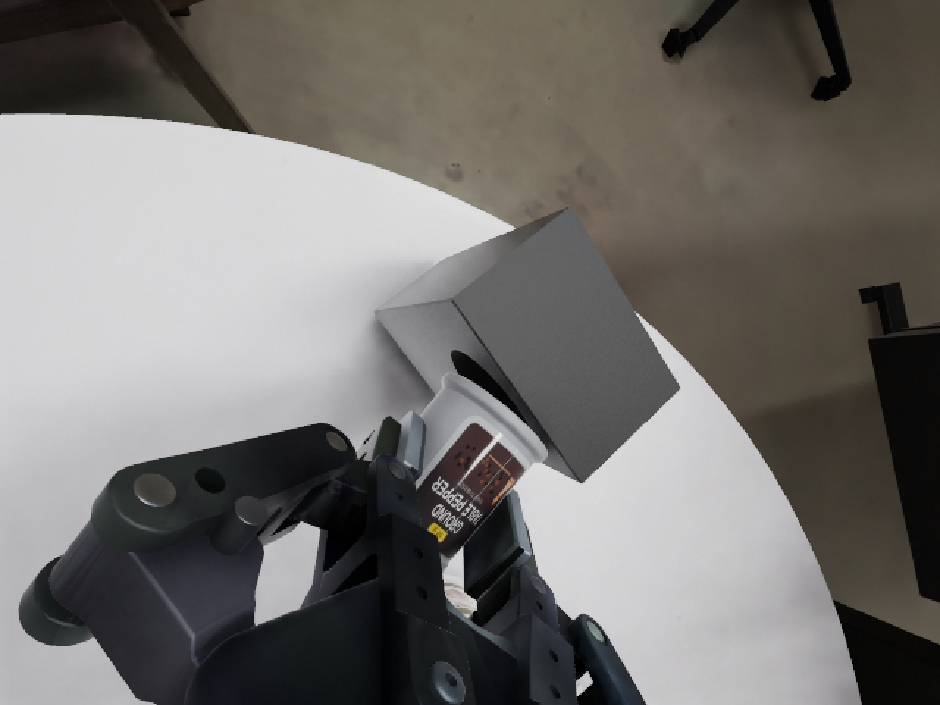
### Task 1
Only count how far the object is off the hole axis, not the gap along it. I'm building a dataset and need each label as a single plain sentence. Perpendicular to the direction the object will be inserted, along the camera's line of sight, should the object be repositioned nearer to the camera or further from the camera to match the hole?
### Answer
It should be repositioned further from the camera.
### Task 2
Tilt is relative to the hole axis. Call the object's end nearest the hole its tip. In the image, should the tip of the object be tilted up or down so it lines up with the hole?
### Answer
down
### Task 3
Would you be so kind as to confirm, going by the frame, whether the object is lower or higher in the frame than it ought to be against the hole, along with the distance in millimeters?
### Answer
Lower, 5.8 mm
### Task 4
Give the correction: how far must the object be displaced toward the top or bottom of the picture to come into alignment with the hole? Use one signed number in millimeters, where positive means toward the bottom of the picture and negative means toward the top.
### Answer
-5.8 mm
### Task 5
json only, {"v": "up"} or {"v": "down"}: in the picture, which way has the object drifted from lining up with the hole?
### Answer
{"v": "down"}
